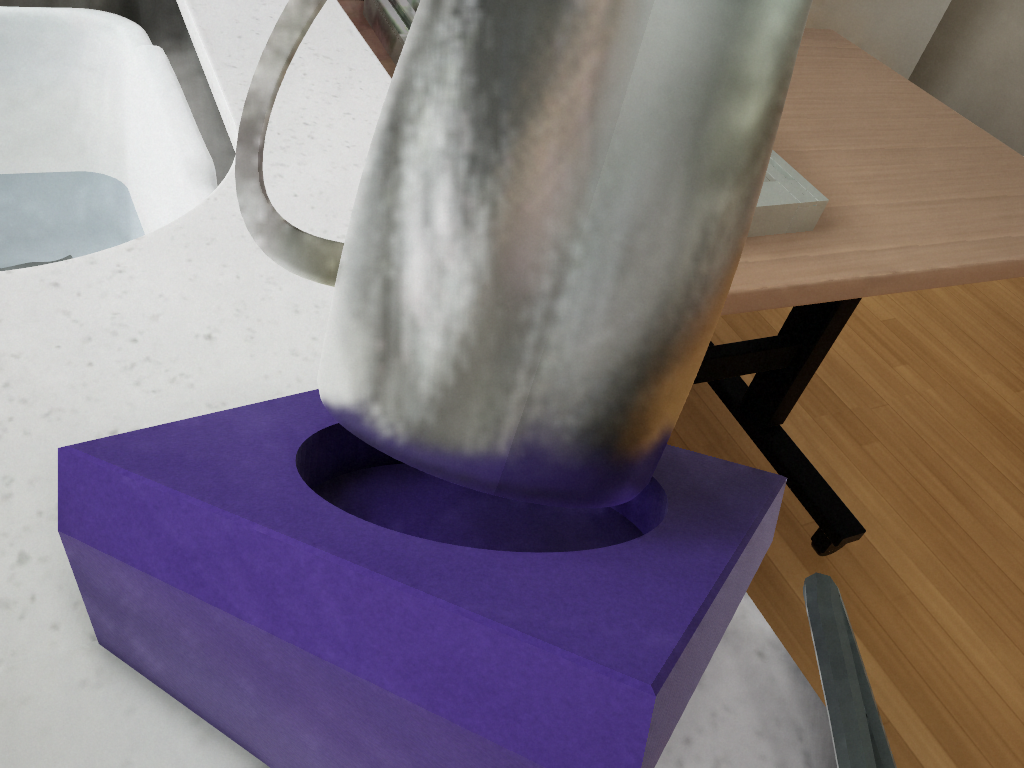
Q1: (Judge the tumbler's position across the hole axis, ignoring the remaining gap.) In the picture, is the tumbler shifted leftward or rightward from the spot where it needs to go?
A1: It's shifted leftward.

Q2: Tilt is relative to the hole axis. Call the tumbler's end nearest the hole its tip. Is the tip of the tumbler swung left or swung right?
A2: It's swung left.

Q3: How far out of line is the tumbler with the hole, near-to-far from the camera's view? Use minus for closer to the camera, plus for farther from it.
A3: +5.8 mm

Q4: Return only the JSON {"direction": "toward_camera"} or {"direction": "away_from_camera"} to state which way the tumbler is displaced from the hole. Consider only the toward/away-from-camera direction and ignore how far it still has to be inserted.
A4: {"direction": "away_from_camera"}

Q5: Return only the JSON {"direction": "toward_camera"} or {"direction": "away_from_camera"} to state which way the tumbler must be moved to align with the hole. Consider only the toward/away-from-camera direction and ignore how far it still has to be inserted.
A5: {"direction": "toward_camera"}
